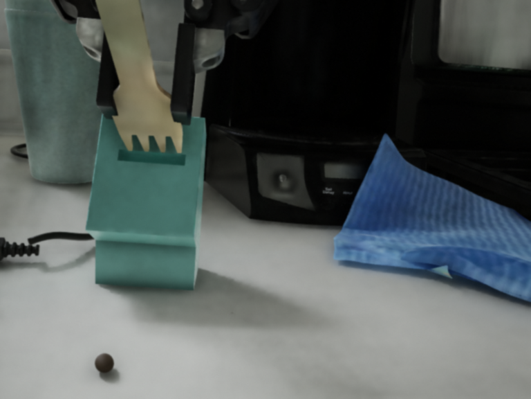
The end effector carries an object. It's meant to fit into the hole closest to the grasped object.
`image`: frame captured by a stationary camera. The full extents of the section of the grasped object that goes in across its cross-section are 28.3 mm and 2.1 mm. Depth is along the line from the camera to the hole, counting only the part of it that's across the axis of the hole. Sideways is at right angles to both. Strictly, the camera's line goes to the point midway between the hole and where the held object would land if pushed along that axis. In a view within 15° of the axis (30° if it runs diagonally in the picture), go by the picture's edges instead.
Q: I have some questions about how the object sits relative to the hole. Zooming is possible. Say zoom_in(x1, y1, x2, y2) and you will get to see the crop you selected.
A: zoom_in(50, 0, 280, 230)
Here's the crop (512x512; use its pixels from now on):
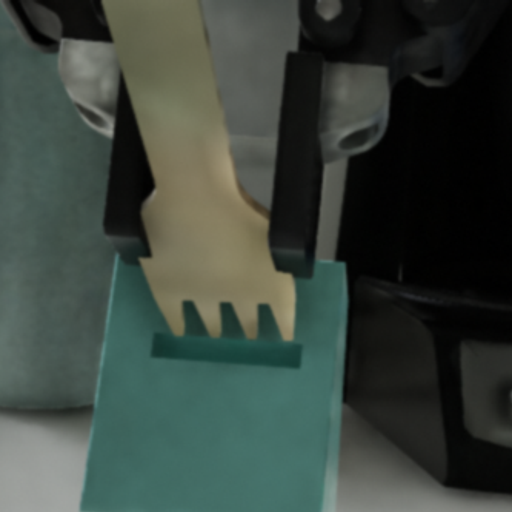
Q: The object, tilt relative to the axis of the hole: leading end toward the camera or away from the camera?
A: toward
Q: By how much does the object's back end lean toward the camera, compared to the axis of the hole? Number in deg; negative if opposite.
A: -10.6
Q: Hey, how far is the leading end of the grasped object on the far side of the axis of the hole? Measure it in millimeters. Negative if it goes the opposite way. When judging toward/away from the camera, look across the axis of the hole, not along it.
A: 1.2
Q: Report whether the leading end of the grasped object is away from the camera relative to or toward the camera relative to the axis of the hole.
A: away
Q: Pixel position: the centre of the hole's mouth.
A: (226, 350)
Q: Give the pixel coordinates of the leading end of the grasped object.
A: (234, 334)
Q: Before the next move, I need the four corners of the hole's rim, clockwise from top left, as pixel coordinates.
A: (153, 332), (302, 344), (300, 368), (150, 357)
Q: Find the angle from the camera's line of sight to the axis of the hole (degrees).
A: 20.8
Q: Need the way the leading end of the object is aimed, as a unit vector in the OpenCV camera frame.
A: [-0.04, 0.44, 0.90]
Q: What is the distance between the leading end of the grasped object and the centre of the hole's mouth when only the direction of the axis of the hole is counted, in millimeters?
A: 5.0
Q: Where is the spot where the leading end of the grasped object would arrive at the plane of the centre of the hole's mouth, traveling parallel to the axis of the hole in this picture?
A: (236, 342)
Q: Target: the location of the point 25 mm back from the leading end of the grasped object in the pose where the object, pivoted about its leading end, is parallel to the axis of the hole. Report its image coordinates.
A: (219, 288)
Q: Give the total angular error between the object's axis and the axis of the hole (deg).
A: 10.8
